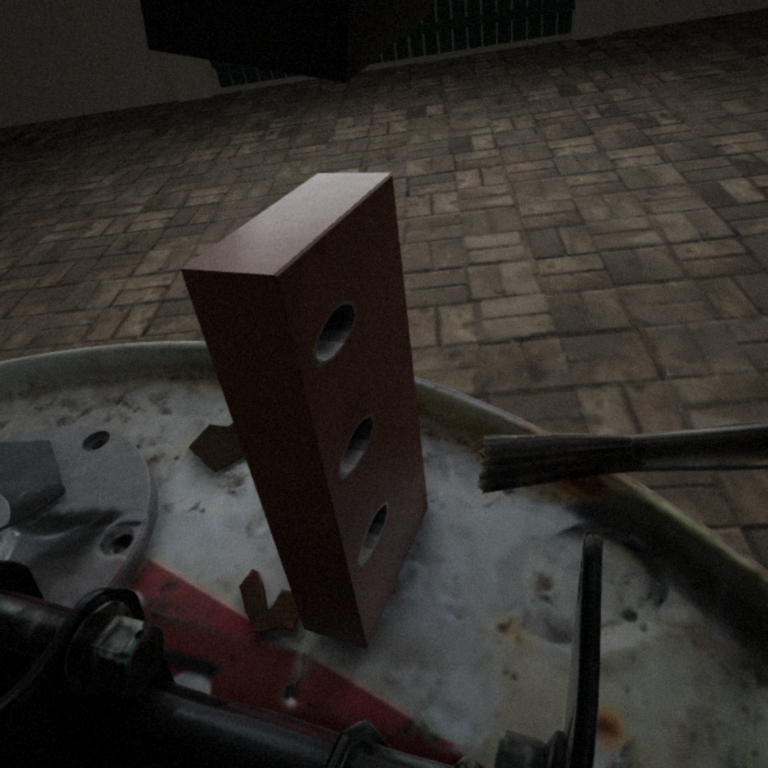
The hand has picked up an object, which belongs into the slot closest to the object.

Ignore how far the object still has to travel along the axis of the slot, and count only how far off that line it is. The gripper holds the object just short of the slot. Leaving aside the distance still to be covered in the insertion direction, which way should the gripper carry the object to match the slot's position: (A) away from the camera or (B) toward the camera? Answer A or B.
A

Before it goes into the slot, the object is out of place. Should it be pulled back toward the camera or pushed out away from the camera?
Pushed out

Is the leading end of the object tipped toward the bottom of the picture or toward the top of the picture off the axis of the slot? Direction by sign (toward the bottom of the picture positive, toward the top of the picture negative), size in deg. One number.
12

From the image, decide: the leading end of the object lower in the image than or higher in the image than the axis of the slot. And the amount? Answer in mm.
higher, 1 mm

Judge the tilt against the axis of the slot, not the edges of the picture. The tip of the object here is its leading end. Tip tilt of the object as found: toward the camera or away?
As found, the tip is tilted 5° away from the camera.

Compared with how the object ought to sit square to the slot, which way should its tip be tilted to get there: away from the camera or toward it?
Toward it
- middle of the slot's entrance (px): (357, 444)
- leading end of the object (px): (479, 463)
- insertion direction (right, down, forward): [-0.92, -0.13, 0.36]
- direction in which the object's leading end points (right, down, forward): [-0.90, 0.10, 0.42]
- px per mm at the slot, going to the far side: 1.6
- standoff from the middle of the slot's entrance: 30 mm
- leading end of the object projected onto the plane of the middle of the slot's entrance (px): (353, 440)
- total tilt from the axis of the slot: 13°
